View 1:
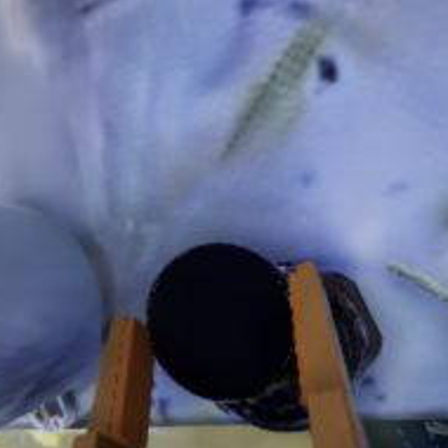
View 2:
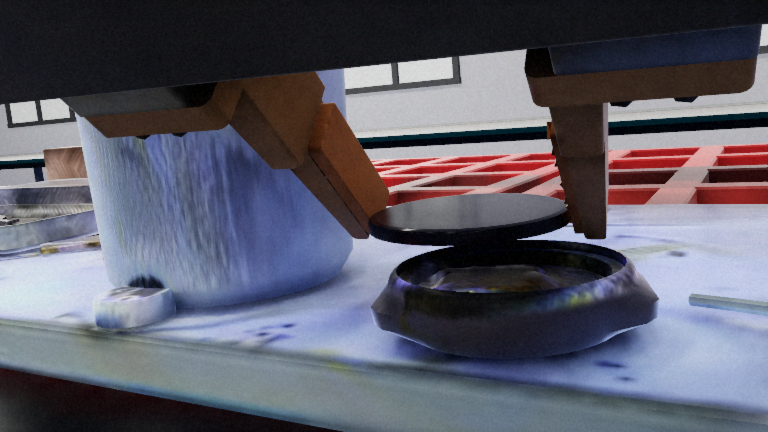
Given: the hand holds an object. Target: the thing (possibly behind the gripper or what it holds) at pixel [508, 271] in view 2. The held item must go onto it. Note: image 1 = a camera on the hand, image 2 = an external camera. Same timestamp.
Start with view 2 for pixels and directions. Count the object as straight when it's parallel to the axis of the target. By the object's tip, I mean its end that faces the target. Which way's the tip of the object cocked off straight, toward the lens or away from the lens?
Away
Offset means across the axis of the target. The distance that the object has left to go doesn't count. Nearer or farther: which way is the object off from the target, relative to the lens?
Farther
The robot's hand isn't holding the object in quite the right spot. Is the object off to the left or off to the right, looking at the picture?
It's off to the left.
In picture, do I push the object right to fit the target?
Yes
